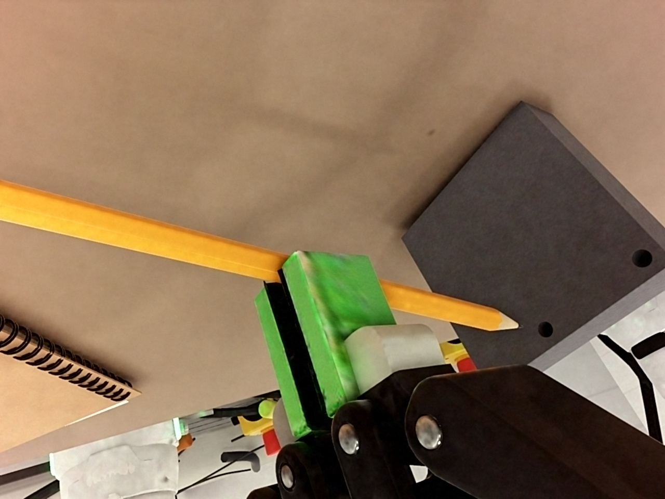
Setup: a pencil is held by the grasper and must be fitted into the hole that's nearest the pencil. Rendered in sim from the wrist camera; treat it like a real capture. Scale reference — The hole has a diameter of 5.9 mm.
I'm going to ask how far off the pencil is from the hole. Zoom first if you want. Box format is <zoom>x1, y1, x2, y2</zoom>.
<zoom>440, 250, 610, 420</zoom>
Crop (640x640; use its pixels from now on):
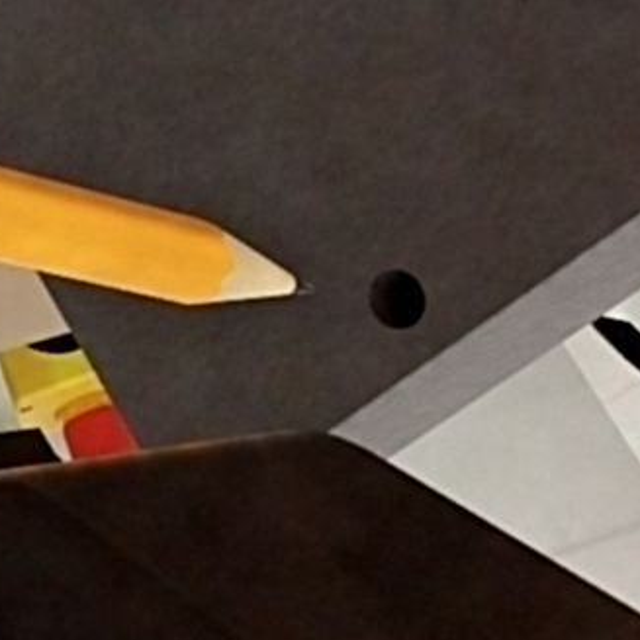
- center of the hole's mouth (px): (396, 299)
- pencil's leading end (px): (315, 290)
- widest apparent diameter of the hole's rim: 61 px
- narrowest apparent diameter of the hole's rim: 55 px
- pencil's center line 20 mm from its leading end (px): (165, 254)
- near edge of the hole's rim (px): (425, 297)
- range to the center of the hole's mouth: 20.2 cm
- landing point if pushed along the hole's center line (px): (433, 283)
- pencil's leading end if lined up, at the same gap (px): (277, 307)

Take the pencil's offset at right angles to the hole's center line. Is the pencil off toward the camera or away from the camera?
toward the camera

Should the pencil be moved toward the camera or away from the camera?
away from the camera

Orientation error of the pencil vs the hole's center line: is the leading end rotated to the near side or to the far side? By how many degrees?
near side, 5 degrees

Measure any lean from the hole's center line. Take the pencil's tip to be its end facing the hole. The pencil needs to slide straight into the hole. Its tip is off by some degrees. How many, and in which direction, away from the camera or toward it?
5 degrees, toward the camera.

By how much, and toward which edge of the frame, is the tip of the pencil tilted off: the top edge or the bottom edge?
11° toward the bottom edge

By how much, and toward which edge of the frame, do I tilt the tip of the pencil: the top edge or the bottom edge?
11° toward the top edge
